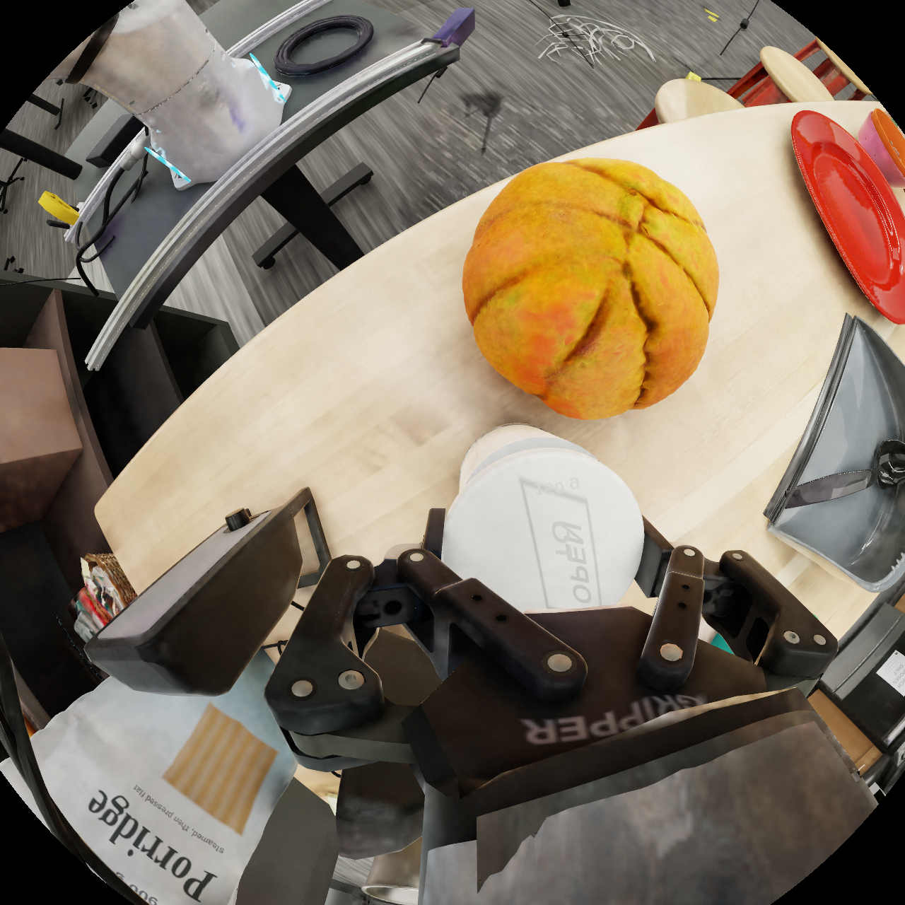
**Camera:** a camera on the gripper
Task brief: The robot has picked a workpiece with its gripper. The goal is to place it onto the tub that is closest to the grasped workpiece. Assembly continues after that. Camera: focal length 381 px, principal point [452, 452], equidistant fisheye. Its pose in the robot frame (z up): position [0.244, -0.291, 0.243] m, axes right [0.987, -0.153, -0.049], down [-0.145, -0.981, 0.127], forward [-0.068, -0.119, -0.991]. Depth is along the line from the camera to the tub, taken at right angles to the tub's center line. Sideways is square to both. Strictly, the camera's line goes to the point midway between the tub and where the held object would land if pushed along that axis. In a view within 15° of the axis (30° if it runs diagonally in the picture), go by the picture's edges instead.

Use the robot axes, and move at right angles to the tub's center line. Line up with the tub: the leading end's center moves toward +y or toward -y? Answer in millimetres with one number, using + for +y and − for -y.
4

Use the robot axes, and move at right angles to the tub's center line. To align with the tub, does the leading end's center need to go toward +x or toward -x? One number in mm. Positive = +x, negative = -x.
3

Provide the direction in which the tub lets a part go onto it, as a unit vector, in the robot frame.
[0.00, 0.00, -1.00]

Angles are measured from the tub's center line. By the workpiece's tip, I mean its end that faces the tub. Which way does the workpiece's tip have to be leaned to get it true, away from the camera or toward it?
Away

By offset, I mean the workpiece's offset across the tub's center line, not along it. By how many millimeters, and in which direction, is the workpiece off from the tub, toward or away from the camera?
3 mm away from the camera

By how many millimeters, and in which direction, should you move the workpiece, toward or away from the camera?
3 mm toward the camera

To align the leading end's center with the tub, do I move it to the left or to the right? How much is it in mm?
4 mm right

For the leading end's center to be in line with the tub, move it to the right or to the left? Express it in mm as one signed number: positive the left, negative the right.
-4

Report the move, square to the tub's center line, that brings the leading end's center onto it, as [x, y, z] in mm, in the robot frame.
[2.9, 4.2, 0.0]
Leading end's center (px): [543, 548]
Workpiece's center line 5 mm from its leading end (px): [545, 553]
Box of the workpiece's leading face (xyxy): [440, 447, 636, 629]
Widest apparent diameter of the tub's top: 167 px
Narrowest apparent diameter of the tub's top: 154 px
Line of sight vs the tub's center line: 20.4°
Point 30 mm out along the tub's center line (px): [554, 545]
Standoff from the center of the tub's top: 20 mm
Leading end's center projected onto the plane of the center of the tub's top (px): [535, 531]
